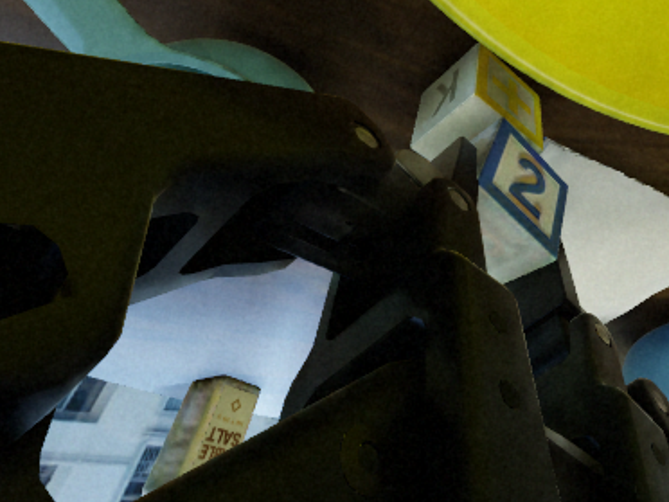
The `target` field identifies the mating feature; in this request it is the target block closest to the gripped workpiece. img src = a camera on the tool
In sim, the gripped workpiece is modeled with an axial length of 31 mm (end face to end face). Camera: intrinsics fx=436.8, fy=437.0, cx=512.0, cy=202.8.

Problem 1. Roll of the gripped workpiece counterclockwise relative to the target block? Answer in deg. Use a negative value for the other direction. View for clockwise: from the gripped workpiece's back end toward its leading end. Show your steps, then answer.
Across its leading end, its midline runs from (467, 141) to (533, 206)
Matched to the target block, that would run from (468, 141) to (533, 207)
So it's rolled about 1° counterclockwise
=> 1

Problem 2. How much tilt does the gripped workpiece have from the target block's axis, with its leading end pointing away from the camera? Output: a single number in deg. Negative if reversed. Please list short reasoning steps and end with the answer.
Leading end at (502, 175)
20 mm back along its center line: (485, 219)
If it were straight, that would be at (500, 228)
The difference has a component of 6.3 px toward the camera
At about 2.22 px/mm, that's 6.3 / 2.22 = 2.8 mm
Its back end leans asin(2.8 / 20) = 8° that way, so its leading end points away from the camera
=> 8

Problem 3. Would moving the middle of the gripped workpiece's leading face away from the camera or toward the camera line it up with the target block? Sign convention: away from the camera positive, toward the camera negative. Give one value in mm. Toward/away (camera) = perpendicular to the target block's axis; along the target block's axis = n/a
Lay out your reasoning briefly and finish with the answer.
Leading end at (502, 175), target block at (477, 150)
Gap along the axis ≈ 6.0 mm
Pushed straight on, it lands at (502, 161)
Its miss has a component of 10.3 px away from the camera
Scale that way ≈ 2.34 px/mm
Offset = 10.3 / 2.34 = 4.4 mm
=> -4.4

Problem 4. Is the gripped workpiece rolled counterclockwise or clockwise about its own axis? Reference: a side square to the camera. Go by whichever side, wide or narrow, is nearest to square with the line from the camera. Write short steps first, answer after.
Across its leading end, its midline runs from (467, 141) to (533, 206)
Square to the camera, that would run from (456, 158) to (547, 192)
So it's rolled about 29° clockwise
=> clockwise

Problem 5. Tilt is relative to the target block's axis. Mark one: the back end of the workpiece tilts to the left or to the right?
left

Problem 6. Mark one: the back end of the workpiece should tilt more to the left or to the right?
right
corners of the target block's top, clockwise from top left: (408, 148), (474, 92), (545, 151), (479, 195)
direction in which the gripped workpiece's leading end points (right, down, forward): [0.20, -0.64, 0.74]
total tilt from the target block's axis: 15°
